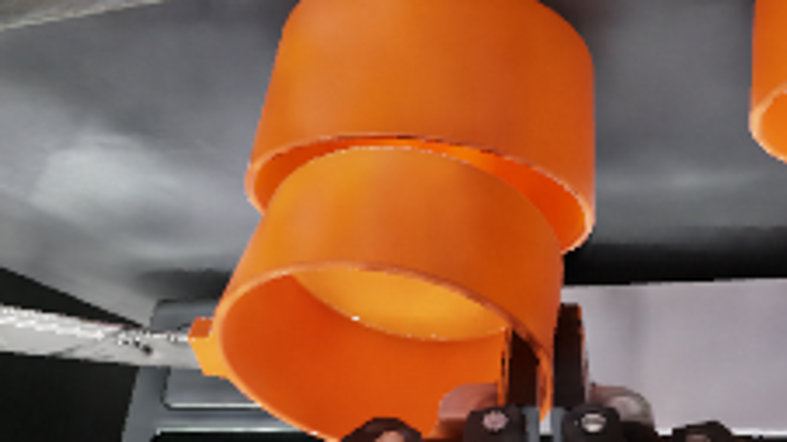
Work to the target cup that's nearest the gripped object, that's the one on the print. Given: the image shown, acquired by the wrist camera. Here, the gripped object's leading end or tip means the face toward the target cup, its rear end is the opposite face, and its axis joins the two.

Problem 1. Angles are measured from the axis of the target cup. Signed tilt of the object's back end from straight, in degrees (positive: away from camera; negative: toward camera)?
-18.9°
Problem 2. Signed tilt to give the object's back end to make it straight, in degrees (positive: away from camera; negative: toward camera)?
+18.9°
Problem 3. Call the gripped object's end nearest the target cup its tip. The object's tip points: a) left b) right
b
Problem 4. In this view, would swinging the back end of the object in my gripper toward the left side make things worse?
Yes
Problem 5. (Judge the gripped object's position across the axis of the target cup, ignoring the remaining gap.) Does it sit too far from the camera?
No.
